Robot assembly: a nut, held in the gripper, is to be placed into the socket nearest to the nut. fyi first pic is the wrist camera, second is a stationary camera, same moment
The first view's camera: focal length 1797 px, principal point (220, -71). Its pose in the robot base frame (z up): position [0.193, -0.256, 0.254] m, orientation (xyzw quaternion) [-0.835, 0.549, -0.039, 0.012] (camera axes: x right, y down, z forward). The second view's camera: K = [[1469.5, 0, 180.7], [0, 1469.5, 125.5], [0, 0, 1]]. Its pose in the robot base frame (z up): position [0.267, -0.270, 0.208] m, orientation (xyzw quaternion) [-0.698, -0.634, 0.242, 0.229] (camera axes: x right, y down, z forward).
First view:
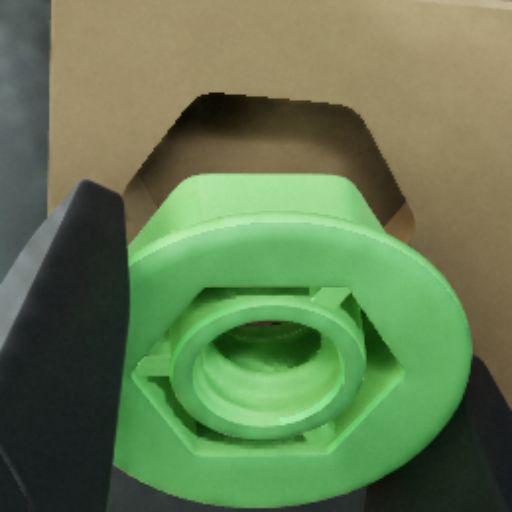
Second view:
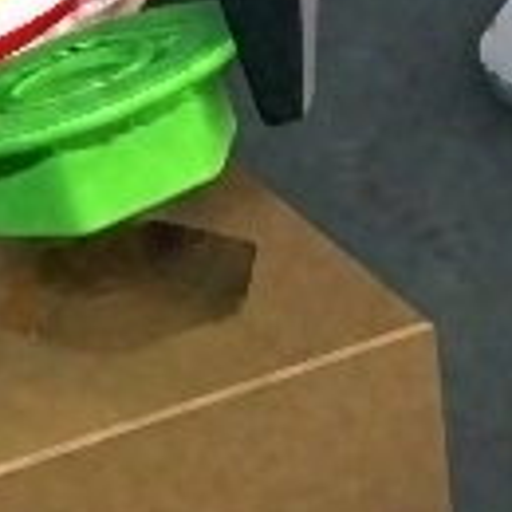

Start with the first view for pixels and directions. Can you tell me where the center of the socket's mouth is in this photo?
(268, 213)
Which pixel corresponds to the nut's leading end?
(259, 273)
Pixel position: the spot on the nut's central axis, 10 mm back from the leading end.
(267, 357)
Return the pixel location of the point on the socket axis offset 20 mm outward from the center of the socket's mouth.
(252, 343)
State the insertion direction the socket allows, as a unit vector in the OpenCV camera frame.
[0.09, -0.42, 0.90]
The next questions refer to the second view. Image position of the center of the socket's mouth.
(129, 282)
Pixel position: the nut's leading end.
(116, 180)
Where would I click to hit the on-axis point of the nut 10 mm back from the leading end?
(81, 88)
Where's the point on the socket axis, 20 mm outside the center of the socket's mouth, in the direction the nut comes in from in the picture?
(97, 103)
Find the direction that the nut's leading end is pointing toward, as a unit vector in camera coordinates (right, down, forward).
[0.32, 0.91, 0.28]
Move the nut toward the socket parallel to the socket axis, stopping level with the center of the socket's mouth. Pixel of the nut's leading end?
(135, 289)
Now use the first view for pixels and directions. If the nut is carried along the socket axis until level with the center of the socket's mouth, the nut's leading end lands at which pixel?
(268, 198)
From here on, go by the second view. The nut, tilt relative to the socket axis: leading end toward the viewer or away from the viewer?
toward
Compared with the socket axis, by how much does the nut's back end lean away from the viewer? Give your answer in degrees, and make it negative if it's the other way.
5.8
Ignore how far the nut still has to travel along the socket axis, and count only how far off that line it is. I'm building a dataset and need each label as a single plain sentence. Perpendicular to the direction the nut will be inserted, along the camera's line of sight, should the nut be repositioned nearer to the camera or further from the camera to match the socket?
It should be repositioned further from the camera.
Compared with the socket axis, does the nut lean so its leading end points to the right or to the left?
right
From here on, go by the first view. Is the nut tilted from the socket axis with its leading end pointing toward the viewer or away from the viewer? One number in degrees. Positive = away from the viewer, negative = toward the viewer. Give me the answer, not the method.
-7.9
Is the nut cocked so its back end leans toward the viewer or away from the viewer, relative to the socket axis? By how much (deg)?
away, 7.9 degrees
